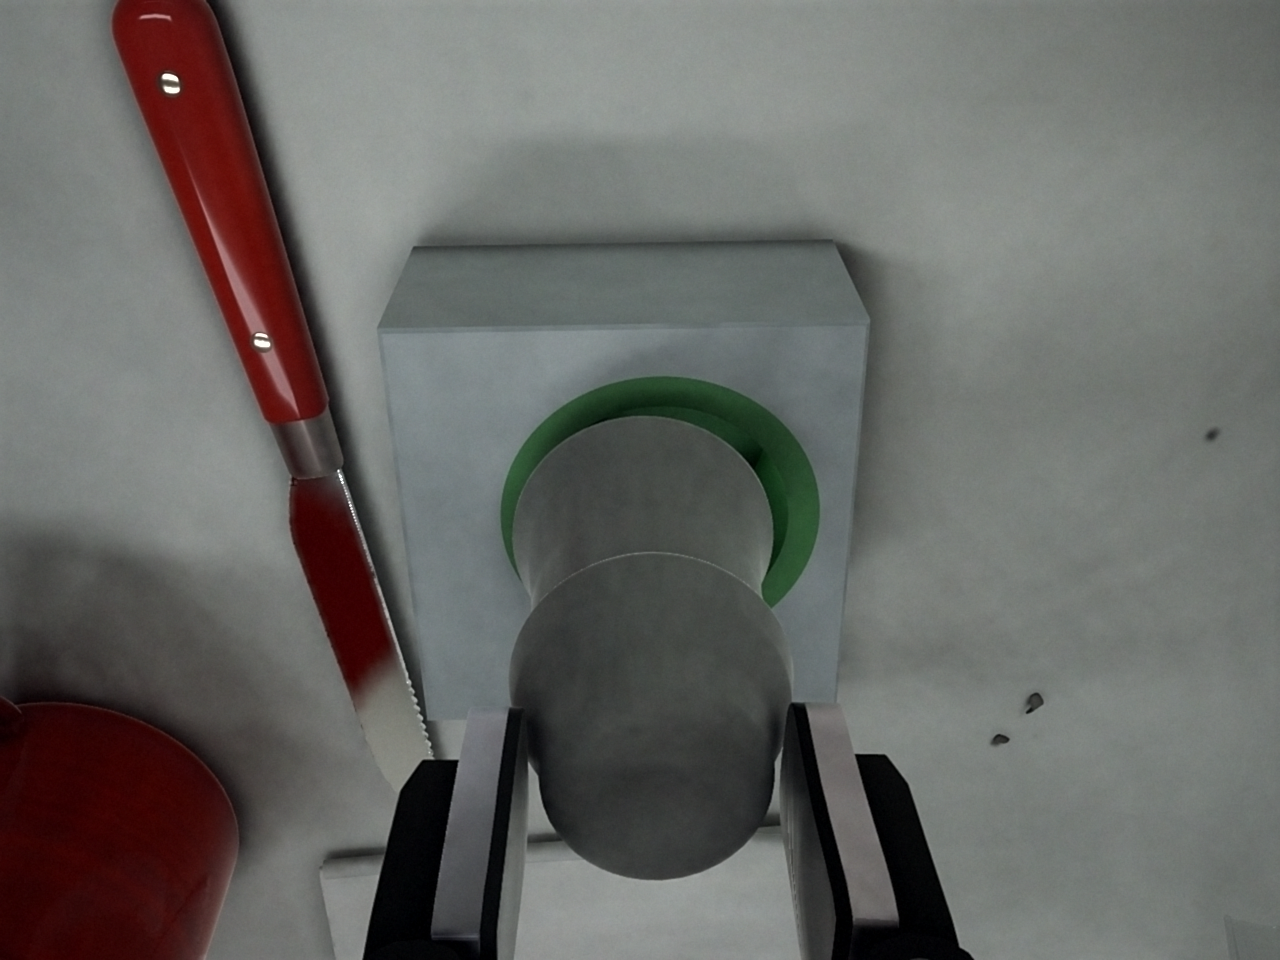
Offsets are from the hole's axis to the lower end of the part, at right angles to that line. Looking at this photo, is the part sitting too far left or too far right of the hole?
It's sitting too far left.
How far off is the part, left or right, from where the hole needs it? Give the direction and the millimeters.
3.2 mm left
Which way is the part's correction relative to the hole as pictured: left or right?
Right
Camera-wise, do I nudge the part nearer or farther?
farther
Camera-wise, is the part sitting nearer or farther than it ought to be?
nearer
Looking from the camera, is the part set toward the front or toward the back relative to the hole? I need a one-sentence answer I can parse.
It is set toward the front.
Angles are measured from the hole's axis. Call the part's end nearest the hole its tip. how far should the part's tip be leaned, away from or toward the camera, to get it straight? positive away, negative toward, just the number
-6°
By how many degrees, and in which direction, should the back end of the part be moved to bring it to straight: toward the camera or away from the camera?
6°, away from the camera
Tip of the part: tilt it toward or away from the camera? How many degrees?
Toward, 6°
